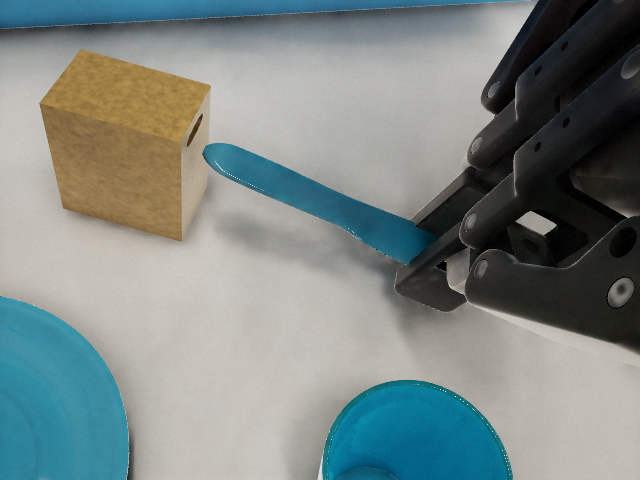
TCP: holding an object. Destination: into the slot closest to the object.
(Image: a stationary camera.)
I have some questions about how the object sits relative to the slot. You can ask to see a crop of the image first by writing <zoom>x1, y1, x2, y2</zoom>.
<zoom>160, 10, 410, 260</zoom>
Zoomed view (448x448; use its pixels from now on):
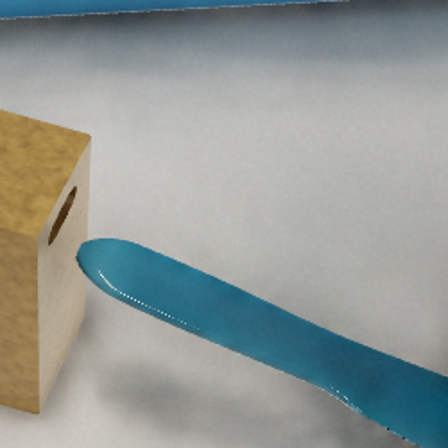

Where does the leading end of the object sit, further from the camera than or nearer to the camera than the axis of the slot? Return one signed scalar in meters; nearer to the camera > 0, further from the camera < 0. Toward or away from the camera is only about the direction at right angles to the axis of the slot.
-0.002

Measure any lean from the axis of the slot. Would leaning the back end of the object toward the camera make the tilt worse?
No

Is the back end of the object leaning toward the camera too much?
No

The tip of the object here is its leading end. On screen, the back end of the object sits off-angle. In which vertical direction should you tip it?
Up
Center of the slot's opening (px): (62, 215)
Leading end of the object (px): (78, 250)
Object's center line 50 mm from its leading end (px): (347, 366)
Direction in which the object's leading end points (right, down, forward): [-0.91, -0.38, -0.15]
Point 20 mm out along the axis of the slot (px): (178, 247)
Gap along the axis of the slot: 0.004 m
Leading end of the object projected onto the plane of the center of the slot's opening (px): (58, 244)
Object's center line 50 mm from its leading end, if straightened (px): (365, 330)
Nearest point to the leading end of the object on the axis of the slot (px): (83, 220)
